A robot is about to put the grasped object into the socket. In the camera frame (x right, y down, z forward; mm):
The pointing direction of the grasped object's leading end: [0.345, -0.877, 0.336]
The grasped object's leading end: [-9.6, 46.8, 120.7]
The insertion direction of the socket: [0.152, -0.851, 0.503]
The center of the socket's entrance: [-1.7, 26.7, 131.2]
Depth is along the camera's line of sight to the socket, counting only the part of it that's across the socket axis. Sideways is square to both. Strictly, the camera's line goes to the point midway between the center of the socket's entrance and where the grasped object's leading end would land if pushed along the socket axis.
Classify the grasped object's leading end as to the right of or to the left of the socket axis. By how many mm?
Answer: Left, 4.3 mm

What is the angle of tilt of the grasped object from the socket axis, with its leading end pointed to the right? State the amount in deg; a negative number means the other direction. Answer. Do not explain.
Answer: +11

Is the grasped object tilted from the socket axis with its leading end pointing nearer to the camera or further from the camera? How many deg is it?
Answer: Nearer, 10°

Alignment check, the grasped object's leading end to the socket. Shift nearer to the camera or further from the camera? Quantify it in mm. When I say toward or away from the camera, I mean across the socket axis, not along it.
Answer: Nearer, 1.6 mm
